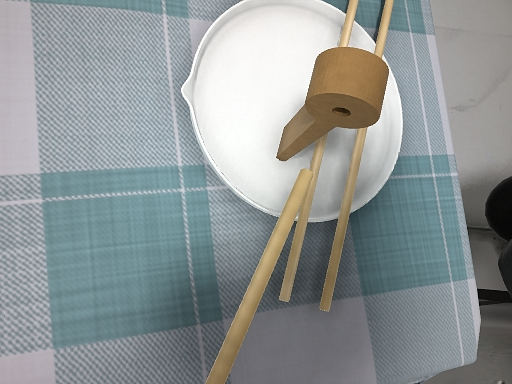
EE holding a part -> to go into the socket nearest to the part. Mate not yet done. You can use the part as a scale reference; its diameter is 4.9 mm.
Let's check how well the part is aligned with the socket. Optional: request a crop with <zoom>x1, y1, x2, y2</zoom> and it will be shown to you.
<zoom>220, 10, 450, 240</zoom>
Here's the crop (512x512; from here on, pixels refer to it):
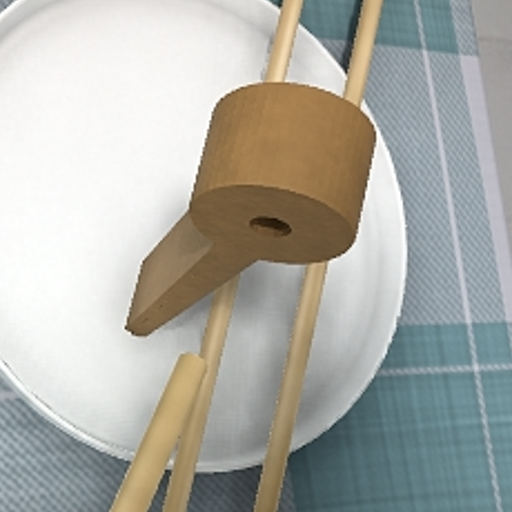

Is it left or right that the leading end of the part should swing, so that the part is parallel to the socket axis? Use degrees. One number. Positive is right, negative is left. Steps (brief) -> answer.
Leading end at (194, 360)
20 mm back along its center line: (147, 467)
If it were straight, that would be at (164, 483)
The difference has a component of 18.8 px left
At about 6.71 px/mm, that's 18.8 / 6.71 = 2.8 mm
Its rear end leans asin(2.8 / 20) = 8° that way, so its leading end points right
Answer: -8

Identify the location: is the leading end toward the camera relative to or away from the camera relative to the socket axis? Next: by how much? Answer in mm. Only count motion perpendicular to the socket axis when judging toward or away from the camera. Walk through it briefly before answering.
Leading end at (194, 360), socket at (270, 227)
Gap along the axis ≈ 26.2 mm
Pushed straight in, it lands at (230, 211)
Its miss has a component of 7.2 px toward the camera
Scale that way ≈ 2.76 px/mm
Offset = 7.2 / 2.76 = 2.6 mm
Answer: 2.6 mm toward

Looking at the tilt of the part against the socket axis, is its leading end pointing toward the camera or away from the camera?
Away

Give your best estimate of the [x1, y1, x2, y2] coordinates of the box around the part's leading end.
[179, 350, 209, 370]

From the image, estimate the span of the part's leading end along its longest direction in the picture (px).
31

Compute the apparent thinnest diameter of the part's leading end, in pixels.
16

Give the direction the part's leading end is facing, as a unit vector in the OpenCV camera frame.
[0.39, -0.80, 0.45]
